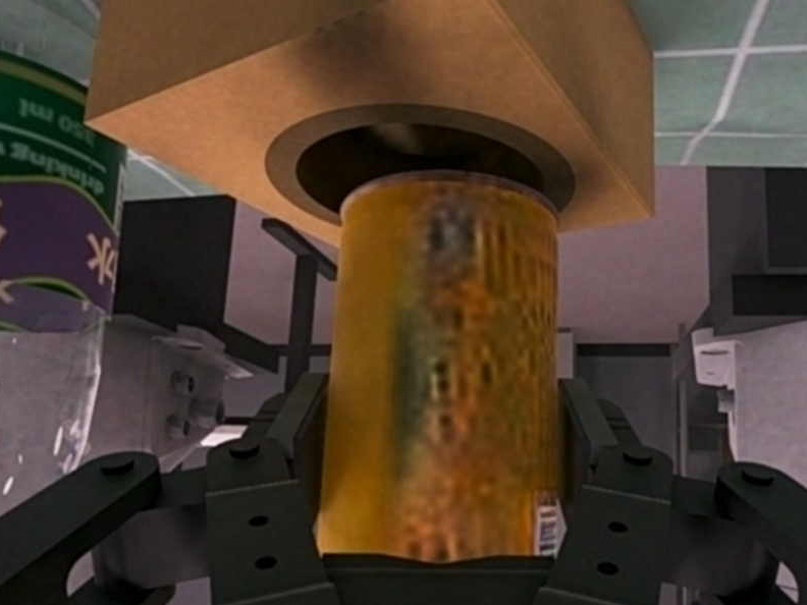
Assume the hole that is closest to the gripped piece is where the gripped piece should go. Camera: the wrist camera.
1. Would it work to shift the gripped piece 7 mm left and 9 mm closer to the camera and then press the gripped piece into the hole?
Yes. It's already straight, so go ahead.
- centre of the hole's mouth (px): (421, 188)
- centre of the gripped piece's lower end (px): (450, 219)
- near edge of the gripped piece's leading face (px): (456, 169)
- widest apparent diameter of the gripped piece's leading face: 220 px
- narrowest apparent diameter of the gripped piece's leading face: 86 px
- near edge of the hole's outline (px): (421, 123)
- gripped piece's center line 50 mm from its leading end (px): (442, 435)
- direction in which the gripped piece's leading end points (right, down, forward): [0.03, -0.98, 0.18]
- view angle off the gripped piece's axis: 68°
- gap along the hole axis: 3 mm
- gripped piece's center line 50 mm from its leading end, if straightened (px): (440, 435)
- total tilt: 0°
